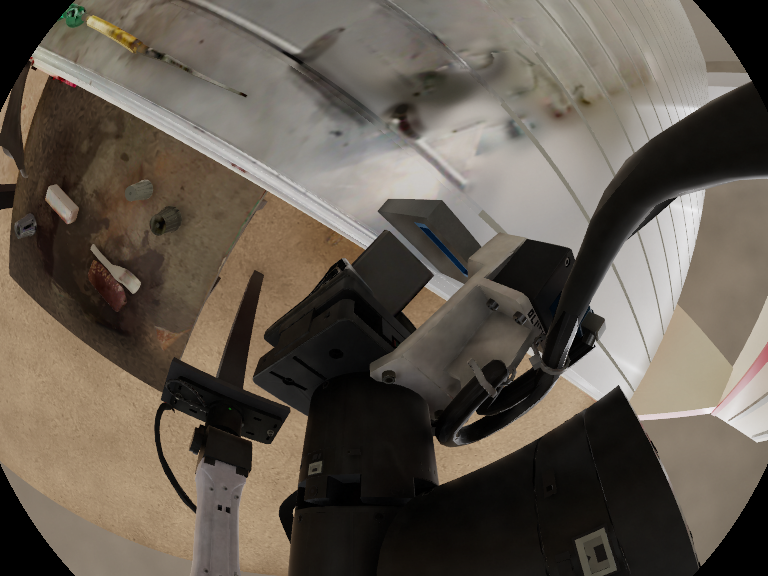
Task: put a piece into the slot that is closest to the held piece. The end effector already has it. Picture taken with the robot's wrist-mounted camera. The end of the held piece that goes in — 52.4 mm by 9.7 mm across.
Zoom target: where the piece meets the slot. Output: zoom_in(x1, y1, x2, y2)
zoom_in(320, 140, 510, 330)
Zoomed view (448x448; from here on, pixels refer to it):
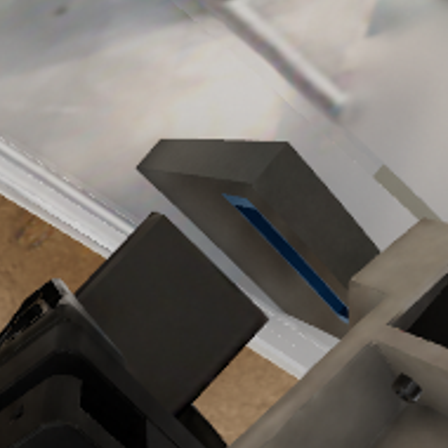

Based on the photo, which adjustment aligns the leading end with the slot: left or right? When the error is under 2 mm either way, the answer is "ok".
right
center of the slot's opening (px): [300, 266]
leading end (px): [213, 266]
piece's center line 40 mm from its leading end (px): [131, 361]
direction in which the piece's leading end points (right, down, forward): [0.65, -0.76, -0.01]
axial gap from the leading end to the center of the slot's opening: 17.8 mm
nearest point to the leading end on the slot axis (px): [266, 308]
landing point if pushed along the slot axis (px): [248, 224]
